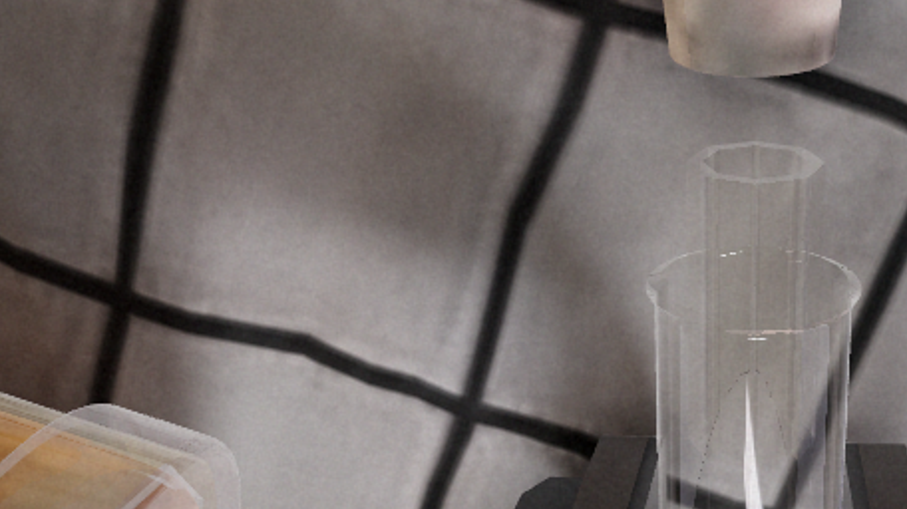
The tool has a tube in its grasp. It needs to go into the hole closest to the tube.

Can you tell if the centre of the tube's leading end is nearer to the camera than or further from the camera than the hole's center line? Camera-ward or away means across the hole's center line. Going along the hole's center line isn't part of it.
further

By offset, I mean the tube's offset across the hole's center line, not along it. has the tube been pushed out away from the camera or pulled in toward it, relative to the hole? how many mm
pushed out away from the camera, 2 mm

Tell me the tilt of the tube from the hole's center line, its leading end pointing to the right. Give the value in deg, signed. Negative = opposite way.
1
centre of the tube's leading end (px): (755, 161)
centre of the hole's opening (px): (752, 55)
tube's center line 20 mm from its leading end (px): (753, 354)
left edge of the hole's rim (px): (677, 56)
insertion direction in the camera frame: [0.00, -0.90, -0.44]
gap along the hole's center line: 11 mm
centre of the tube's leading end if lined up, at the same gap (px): (753, 167)
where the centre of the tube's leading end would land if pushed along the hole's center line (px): (755, 50)
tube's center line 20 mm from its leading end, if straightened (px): (757, 352)
